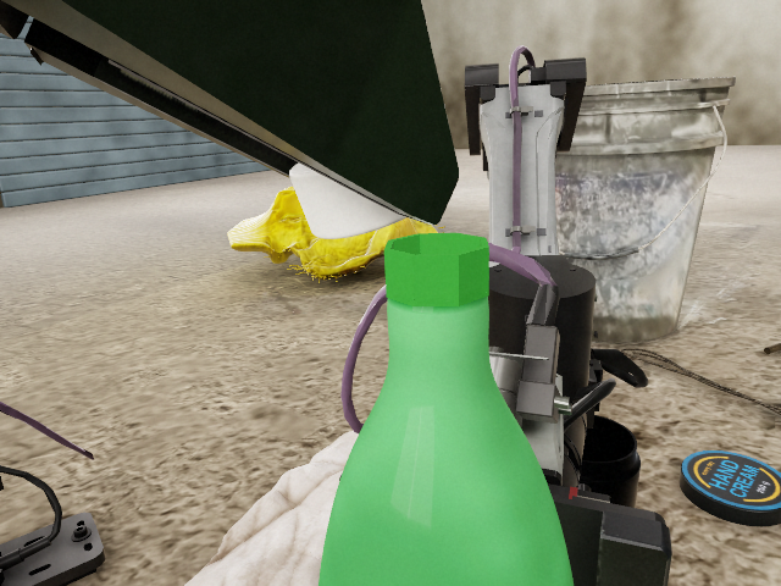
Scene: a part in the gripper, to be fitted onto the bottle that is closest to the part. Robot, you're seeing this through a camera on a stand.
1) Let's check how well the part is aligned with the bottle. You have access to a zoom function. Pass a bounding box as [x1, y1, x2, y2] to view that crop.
[170, 0, 580, 410]
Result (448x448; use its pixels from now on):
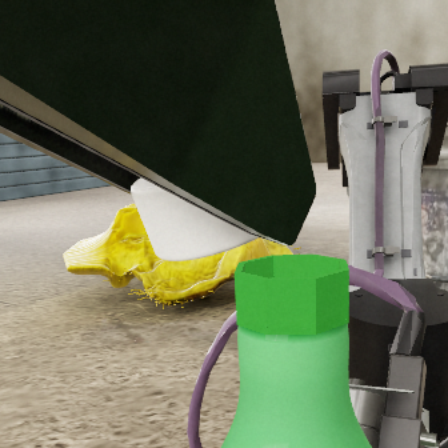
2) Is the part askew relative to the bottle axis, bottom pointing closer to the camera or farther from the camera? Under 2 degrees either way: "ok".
Farther
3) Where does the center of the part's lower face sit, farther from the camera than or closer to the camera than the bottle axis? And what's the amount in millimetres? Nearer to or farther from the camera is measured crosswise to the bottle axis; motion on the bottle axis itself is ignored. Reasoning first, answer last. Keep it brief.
Bottom at [223, 231], bottle at [291, 265]
Gap along the axis ≈ 7.4 mm
Pushed straight on, it lands at [225, 265]
Its miss has a component of 2.7 px farther from the camera
Scale that way ≈ 1.03 px/mm
Offset = 2.7 / 1.03 = 2.6 mm
Answer: Farther, 2.6 mm
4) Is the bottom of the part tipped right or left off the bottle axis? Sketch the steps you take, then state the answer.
Bottom at [223, 231]
10 mm back along its center line: [208, 185]
If it were straight, that would be at [221, 182]
The difference has a component of 12.7 px left
At about 4.91 px/mm, that's 12.7 / 4.91 = 2.6 mm
Its tail end leans asin(2.6 / 10) = 15° that way, so its bottom points right
Answer: Right
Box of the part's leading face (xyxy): [156, 203, 292, 262]
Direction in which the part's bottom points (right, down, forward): [0.31, 0.86, 0.40]
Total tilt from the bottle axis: 17 degrees
